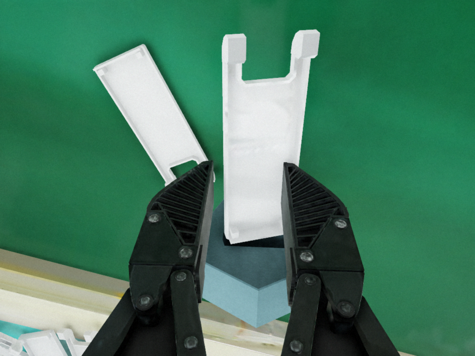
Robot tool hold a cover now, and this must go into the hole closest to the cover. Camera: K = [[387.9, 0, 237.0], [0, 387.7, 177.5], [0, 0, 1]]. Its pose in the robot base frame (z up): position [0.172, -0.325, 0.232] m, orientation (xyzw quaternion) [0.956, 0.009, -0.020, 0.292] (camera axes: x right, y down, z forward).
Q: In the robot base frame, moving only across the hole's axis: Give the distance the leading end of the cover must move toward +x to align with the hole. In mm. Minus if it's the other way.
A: 0.0

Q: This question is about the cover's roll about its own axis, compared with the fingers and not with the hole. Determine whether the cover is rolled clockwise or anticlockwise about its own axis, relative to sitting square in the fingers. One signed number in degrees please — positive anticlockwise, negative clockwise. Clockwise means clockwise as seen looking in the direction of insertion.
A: +17

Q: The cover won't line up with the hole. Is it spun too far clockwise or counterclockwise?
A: It's spun 18° too far counterclockwise.

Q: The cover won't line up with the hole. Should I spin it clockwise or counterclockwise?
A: Spin it 18° clockwise.

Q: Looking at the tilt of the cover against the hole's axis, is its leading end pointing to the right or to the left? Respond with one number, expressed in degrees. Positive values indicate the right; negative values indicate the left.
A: 0

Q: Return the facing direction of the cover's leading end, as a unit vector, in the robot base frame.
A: [0.00, -1.00, 0.00]

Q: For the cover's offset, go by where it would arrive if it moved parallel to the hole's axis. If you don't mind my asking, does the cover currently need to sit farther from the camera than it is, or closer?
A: closer

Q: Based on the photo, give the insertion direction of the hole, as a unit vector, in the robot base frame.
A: [0.00, -1.00, 0.00]

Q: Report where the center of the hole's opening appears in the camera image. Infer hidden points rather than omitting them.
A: (258, 239)

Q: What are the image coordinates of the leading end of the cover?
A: (259, 233)

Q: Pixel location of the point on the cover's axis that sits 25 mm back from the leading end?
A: (261, 196)

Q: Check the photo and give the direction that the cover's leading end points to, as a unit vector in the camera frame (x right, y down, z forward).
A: [-0.01, 0.83, 0.55]

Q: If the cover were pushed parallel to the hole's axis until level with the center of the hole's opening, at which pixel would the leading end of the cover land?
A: (258, 237)

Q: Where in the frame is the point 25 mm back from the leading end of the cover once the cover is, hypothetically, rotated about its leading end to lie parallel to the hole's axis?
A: (260, 196)
